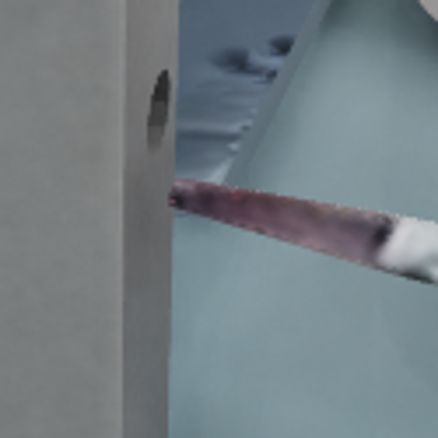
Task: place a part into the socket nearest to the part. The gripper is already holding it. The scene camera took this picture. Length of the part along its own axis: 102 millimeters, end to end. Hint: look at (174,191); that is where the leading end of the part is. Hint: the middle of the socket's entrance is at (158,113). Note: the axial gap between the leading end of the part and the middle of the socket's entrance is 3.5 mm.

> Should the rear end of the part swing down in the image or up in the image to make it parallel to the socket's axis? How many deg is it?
up, 5.0°

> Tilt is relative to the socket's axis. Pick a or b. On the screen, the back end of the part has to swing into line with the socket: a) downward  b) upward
b
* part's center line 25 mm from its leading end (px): (381,241)
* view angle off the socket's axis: 78.5°
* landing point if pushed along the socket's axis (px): (143,187)
